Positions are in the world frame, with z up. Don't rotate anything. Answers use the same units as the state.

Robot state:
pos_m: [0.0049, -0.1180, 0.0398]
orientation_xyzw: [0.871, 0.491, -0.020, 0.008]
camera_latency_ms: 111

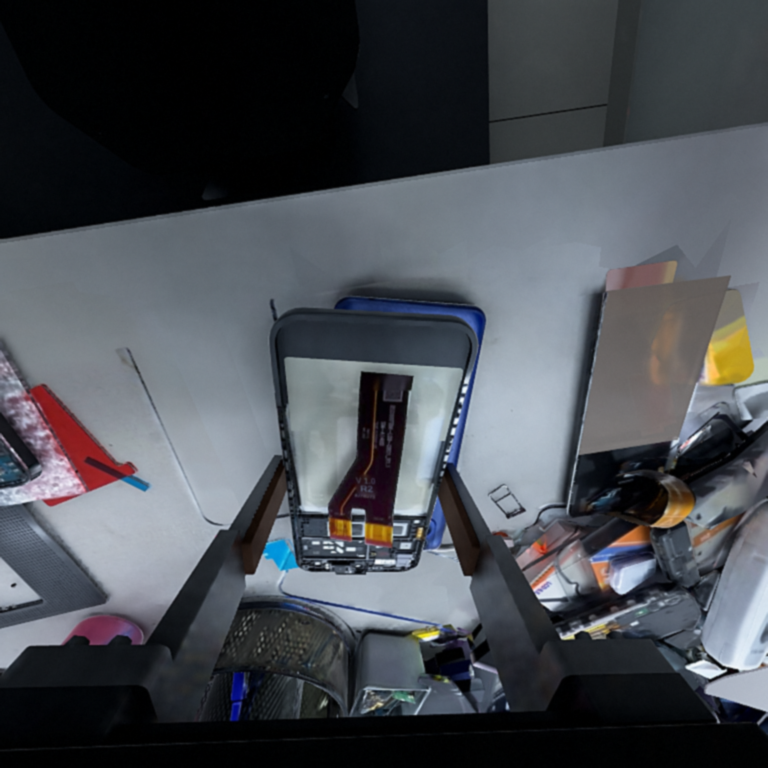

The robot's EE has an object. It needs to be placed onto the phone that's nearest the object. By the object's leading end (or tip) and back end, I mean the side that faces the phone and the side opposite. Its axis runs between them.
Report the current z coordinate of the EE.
0.0398 m

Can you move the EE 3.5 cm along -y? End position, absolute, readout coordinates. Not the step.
[0.0049, -0.1530, 0.0398]

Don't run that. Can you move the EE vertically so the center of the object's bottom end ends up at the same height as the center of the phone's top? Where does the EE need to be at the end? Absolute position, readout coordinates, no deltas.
[0.0049, -0.1180, 0.0216]
